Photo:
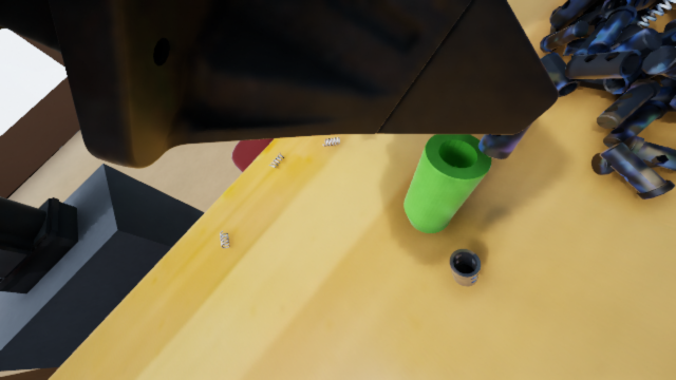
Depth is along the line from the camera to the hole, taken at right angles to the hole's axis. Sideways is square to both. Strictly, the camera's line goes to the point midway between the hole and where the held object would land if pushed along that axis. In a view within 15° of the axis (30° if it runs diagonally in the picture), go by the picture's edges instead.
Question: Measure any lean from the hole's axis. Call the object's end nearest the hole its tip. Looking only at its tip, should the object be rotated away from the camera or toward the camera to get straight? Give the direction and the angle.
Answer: Away from the camera, 16.0°
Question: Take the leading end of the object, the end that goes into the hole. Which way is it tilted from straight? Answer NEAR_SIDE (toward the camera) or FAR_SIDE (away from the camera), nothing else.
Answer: NEAR_SIDE
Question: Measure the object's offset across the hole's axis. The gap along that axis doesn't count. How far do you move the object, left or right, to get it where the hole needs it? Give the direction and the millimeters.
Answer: 8 mm left
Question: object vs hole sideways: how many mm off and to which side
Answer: 8 mm, right
